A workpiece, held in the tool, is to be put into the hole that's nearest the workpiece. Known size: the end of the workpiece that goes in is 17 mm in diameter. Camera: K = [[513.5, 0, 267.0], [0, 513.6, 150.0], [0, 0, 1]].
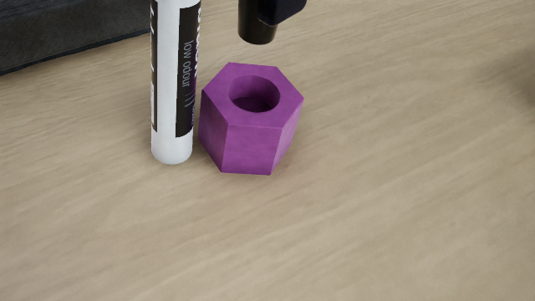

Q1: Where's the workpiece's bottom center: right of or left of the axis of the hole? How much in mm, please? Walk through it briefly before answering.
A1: Bottom at (256, 33), hole at (254, 93)
Gap along the axis ≈ 25.7 mm
Pushed straight in, it lands at (247, 81)
Its miss has a component of 8.3 px left
Scale that way ≈ 2.32 px/mm
Offset = 8.3 / 2.32 = 3.6 mm
So: Left, 3.6 mm
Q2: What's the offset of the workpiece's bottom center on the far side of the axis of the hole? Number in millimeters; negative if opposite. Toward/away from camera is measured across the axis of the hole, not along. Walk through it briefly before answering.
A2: Bottom at (256, 33), hole at (254, 93)
Gap along the axis ≈ 25.7 mm
Pushed straight in, it lands at (247, 81)
Its miss has a component of 10.9 px farther from the camera
Scale that way ≈ 1.56 px/mm
Offset = 10.9 / 1.56 = 7.0 mm
So: 7.0
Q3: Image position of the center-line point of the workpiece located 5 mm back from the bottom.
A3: (257, 22)
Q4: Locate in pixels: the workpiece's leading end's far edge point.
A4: (258, 22)
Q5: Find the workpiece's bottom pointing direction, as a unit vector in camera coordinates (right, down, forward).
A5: [-0.15, 0.64, 0.76]
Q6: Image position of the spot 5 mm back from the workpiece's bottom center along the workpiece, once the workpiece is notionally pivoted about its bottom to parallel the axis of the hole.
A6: (258, 22)
